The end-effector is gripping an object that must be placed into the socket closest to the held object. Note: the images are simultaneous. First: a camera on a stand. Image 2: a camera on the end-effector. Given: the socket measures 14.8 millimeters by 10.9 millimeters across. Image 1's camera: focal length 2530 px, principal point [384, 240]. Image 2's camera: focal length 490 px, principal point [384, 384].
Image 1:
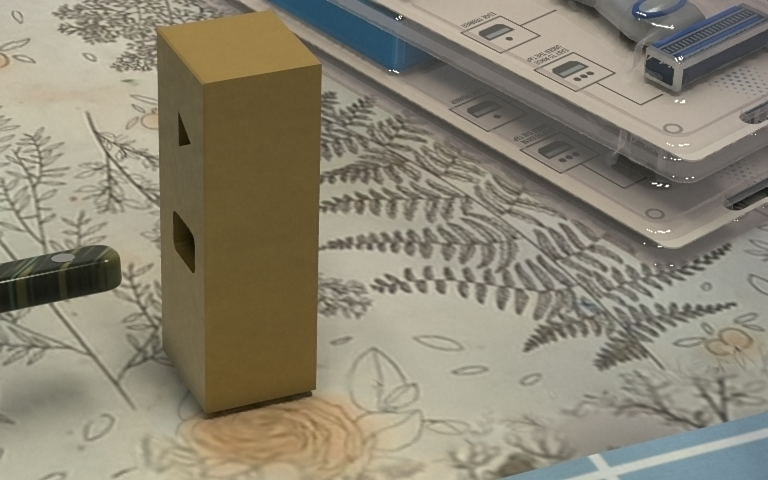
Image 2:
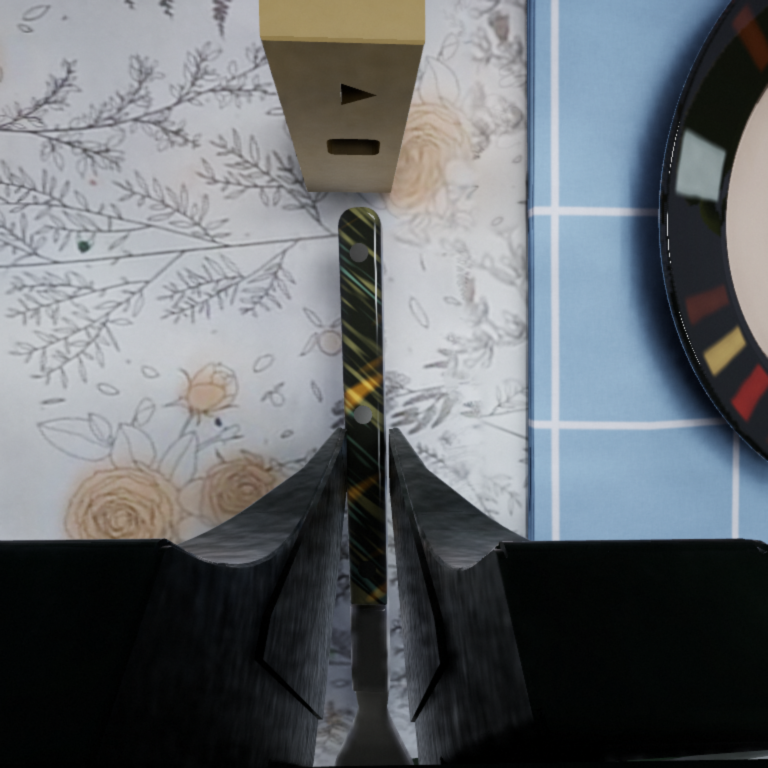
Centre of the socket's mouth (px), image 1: [183, 241]
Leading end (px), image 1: [118, 264]
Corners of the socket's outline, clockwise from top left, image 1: [172, 207], [194, 236], [195, 276], [173, 247]
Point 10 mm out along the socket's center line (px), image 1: [143, 249]
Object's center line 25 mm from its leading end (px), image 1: [14, 285]
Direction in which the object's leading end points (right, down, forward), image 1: [0.91, -0.19, 0.38]
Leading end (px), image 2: [360, 209]
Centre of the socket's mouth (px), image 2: [353, 147]
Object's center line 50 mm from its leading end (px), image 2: [364, 382]
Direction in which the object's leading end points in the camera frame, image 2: [-0.02, -1.00, -0.07]
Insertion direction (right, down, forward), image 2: [-0.01, -1.00, -0.07]
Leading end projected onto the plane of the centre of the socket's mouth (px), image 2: [359, 149]
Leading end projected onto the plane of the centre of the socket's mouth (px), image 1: [186, 251]
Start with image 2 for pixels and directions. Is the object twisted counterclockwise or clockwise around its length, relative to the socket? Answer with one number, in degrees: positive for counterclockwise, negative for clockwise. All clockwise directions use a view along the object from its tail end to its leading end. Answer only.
+10
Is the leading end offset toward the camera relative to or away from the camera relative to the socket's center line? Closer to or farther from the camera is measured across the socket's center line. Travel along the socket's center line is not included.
Away
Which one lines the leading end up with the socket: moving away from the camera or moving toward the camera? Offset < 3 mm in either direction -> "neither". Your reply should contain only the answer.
neither
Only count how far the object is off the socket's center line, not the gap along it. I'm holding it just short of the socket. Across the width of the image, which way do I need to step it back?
To the left.
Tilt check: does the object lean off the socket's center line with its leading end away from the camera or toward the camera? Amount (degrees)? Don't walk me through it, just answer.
0°
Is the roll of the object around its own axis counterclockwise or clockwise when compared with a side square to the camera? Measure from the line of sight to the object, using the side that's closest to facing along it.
Counterclockwise
